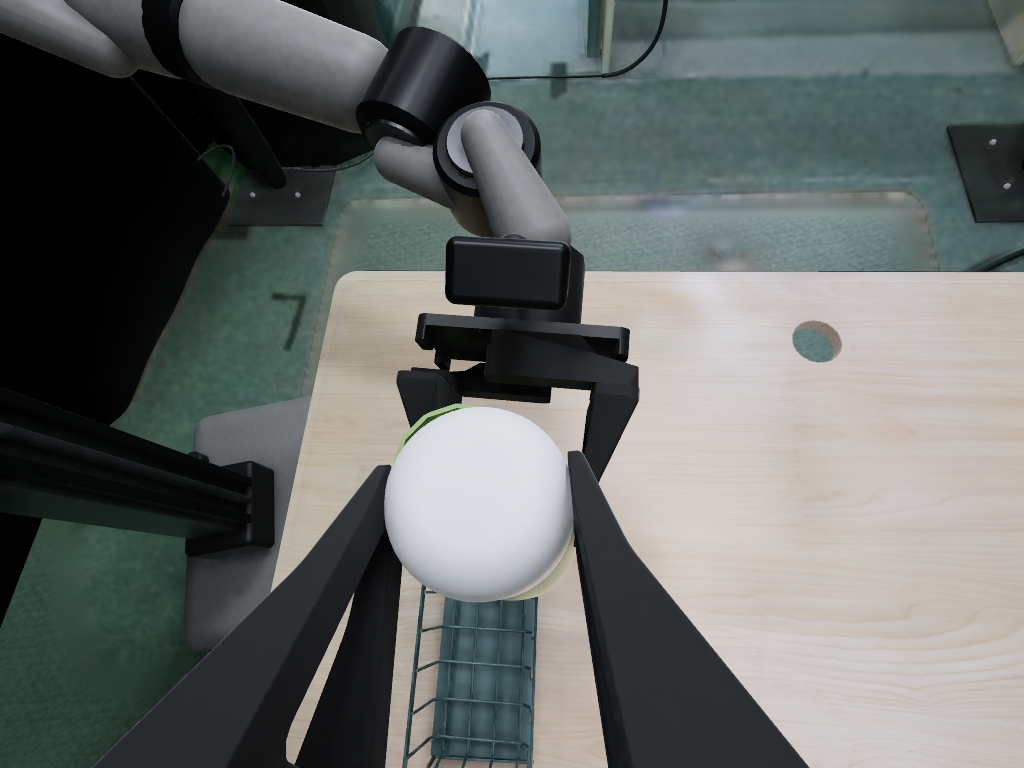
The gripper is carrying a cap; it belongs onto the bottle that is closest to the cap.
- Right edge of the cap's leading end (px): (574, 509)
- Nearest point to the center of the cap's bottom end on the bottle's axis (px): (453, 462)

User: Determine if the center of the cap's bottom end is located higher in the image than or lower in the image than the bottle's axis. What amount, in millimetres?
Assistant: 12.9 mm lower

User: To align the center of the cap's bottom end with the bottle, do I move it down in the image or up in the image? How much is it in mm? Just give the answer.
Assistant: 12.9 mm up

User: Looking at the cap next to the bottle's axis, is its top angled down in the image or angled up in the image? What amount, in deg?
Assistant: 1 degree down
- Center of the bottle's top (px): (457, 466)
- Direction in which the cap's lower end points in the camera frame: [0.09, 0.35, 0.93]
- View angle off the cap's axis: 11 degrees
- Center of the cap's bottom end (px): (490, 510)
